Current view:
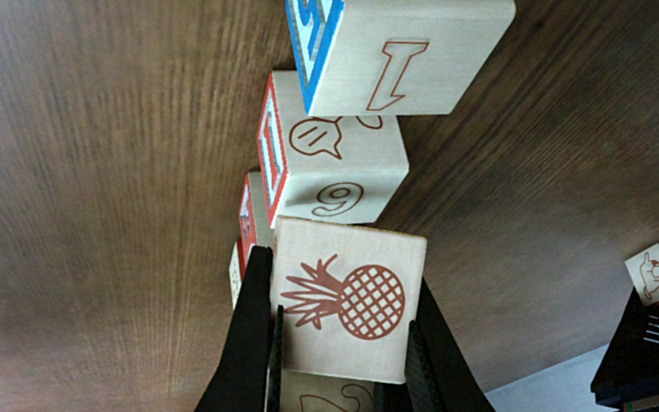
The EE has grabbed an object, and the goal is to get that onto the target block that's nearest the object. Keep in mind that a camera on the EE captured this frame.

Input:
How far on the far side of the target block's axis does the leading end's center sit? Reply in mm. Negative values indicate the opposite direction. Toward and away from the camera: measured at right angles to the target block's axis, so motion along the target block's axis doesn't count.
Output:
-12.1
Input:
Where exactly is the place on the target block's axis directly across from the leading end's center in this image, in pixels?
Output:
x=344, y=244
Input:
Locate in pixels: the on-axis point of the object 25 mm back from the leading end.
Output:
x=328, y=336
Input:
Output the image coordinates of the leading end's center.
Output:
x=345, y=224
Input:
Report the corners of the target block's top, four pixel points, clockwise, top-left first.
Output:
x=286, y=174, x=412, y=169, x=375, y=223, x=268, y=230
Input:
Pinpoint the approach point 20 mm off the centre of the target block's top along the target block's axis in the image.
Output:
x=351, y=277
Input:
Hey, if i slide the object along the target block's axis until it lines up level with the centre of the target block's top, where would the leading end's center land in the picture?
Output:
x=336, y=179
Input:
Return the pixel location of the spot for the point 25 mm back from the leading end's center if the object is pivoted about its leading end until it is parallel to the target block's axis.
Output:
x=368, y=335
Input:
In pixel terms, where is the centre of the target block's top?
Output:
x=336, y=202
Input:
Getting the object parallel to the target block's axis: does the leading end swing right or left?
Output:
Left
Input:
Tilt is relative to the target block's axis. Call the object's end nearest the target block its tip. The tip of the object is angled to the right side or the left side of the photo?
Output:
It is angled to the right side.
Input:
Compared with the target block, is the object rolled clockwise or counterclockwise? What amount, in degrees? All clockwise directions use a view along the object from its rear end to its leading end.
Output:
Counterclockwise, 5.7 degrees
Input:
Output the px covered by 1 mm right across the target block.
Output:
4.0
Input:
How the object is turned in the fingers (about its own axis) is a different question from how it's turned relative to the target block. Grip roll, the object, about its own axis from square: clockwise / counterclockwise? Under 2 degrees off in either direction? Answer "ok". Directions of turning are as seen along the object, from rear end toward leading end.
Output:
Counterclockwise
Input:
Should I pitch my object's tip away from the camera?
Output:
Yes.
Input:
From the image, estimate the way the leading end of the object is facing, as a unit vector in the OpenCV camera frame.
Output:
[0.15, -0.99, 0.02]
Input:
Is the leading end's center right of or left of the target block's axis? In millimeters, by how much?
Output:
Right, 1.2 mm
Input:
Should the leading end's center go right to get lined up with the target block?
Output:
No
